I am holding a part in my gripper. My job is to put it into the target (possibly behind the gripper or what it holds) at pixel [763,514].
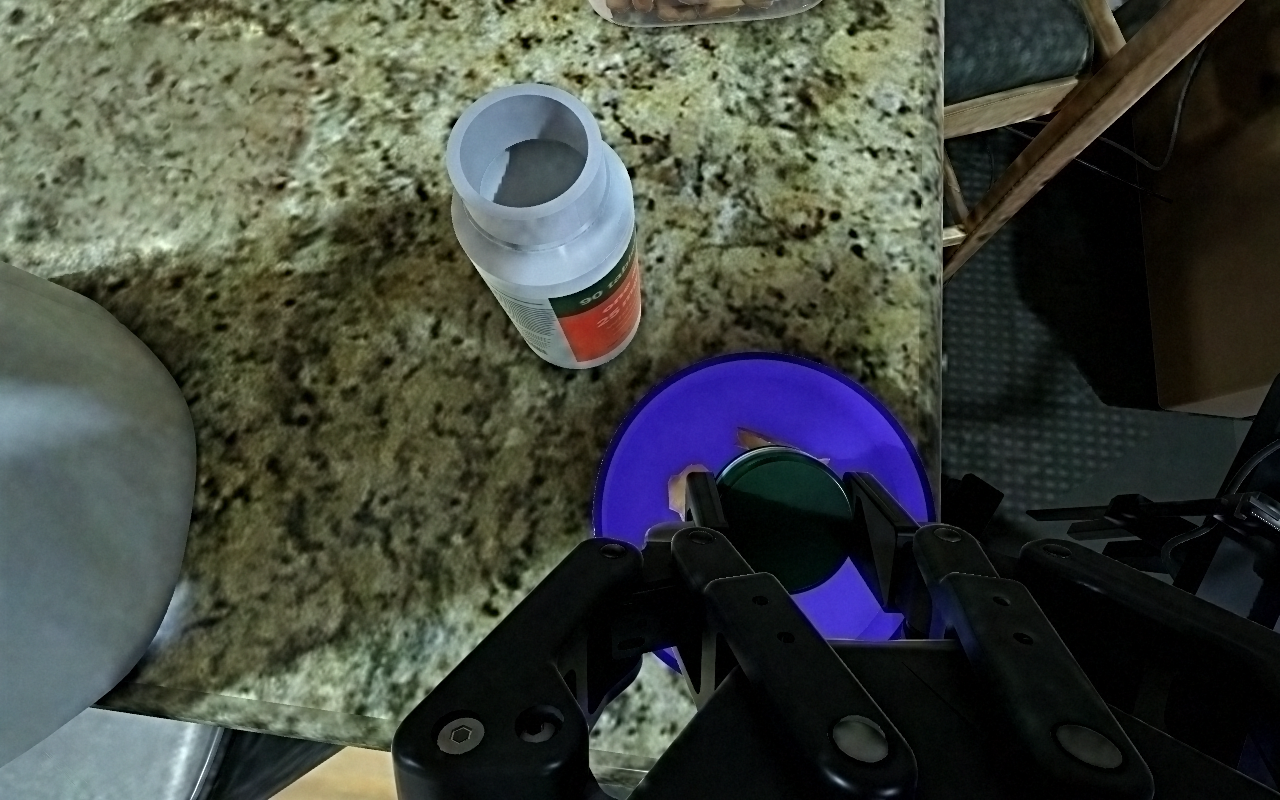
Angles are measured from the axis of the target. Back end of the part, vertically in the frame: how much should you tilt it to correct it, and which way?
17°, up

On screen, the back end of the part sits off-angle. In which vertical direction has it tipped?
Down

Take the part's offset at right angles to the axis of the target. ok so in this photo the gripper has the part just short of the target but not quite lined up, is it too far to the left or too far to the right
too far to the left

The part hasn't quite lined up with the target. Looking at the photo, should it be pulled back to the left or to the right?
It should be pulled back to the right.
